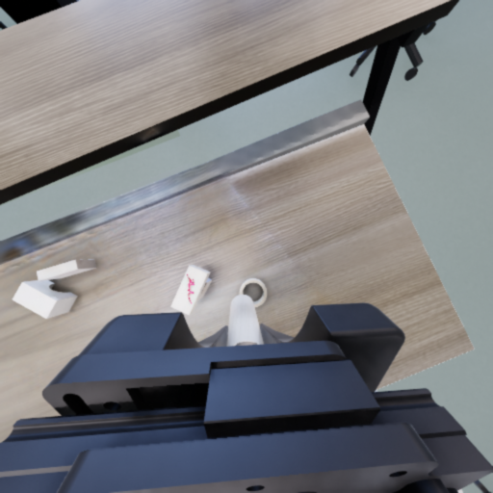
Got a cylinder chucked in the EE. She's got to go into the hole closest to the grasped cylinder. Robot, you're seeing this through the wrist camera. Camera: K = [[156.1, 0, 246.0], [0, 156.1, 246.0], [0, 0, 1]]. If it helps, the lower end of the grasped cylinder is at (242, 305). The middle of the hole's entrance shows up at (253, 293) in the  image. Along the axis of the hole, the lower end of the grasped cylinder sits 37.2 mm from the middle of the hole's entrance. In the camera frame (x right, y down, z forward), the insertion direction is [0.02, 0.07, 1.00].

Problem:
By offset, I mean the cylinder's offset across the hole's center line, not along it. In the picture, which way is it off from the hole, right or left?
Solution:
left
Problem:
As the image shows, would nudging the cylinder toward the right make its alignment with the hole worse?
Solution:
No
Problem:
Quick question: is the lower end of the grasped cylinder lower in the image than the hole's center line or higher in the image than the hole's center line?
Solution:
lower
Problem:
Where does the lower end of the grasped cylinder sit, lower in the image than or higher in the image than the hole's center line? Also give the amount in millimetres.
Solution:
7 mm lower
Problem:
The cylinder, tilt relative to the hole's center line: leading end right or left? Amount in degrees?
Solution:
4 degrees left
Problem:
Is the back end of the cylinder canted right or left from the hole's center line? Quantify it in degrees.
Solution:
4 degrees right
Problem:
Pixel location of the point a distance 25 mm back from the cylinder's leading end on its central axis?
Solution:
(243, 315)
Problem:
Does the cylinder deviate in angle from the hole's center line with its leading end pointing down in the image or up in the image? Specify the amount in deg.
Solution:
7 degrees up
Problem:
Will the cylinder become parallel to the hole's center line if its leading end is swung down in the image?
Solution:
yes
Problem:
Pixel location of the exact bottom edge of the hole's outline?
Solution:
(253, 304)
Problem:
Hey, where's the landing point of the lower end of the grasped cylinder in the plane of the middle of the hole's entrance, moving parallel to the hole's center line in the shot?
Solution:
(243, 298)
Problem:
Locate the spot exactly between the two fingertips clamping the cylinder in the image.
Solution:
(243, 328)
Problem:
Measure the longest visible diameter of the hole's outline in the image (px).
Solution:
22
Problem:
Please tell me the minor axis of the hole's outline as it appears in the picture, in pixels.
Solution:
22
